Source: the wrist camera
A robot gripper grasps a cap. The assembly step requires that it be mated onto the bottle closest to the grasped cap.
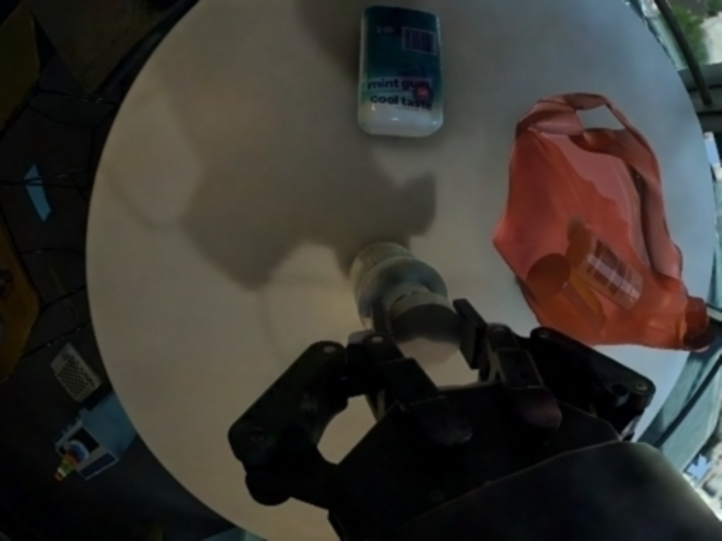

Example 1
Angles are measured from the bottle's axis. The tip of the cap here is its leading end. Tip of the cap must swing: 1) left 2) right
1

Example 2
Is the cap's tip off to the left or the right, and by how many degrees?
The right, 5°

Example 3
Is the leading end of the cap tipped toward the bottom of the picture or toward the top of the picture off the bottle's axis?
Up

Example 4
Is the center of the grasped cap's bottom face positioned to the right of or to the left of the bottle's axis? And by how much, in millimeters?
Right, 1 mm
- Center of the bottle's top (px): (414, 318)
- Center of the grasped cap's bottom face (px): (420, 326)
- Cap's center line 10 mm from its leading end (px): (424, 336)
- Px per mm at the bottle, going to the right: 1.8
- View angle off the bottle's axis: 28°
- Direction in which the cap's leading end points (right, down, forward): [-0.03, -0.35, 0.94]
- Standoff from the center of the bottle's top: 7 mm
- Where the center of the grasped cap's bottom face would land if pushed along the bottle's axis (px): (416, 321)
